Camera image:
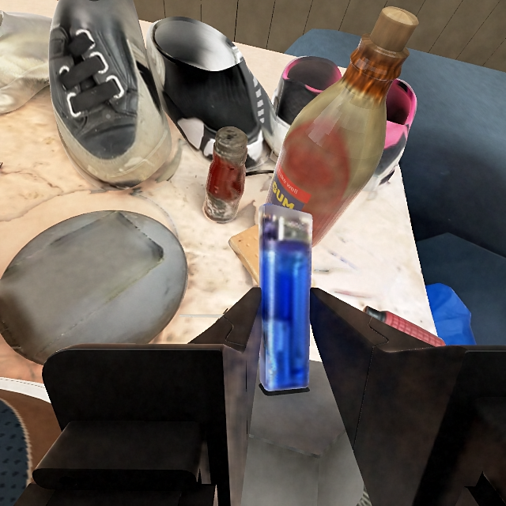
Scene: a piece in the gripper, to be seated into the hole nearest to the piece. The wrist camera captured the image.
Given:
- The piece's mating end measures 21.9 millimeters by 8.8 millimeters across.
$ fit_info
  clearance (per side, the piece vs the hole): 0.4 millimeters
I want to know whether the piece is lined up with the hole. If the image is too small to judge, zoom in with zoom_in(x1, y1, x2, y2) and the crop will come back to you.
zoom_in(150, 130, 420, 400)
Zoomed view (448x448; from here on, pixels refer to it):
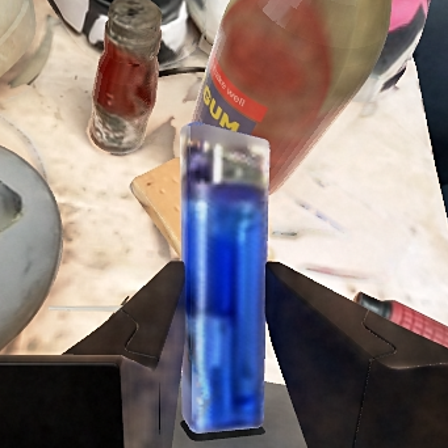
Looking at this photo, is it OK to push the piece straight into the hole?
Not yet. Twist the piece 2.5° anticlockwise, as seen from its tail end. Then guide it straight in.
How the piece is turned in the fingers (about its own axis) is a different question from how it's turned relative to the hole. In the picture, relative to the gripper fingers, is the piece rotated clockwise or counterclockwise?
It's rotated counterclockwise.
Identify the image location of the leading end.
[222, 424]
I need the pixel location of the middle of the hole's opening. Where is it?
[222, 427]
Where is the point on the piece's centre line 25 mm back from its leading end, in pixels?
[222, 336]
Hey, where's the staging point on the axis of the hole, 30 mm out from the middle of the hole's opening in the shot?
[226, 322]
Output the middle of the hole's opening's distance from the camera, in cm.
12.9 cm
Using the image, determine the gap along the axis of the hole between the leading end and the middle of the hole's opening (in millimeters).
1
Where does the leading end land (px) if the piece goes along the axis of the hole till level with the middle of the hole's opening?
[222, 428]
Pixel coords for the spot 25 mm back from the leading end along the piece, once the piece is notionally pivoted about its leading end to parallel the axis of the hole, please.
[225, 336]
